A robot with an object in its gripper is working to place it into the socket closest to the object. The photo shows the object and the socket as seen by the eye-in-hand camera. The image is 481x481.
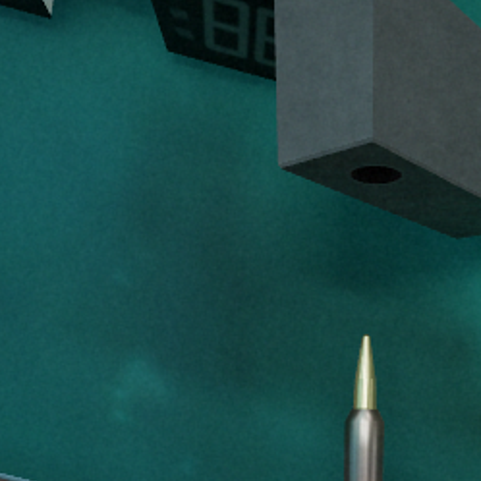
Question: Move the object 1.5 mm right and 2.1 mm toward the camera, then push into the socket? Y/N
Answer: Yes. It's already straight, so go ahead.
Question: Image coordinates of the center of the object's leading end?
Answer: (366, 334)
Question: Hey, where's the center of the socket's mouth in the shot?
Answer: (375, 175)
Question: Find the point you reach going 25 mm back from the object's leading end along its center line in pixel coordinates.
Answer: (363, 467)
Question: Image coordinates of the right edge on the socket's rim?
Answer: (401, 175)
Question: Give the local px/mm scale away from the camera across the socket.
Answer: 1.9
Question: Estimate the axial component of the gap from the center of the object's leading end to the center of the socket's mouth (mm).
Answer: 26.4 mm
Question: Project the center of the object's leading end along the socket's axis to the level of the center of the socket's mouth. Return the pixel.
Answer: (367, 179)
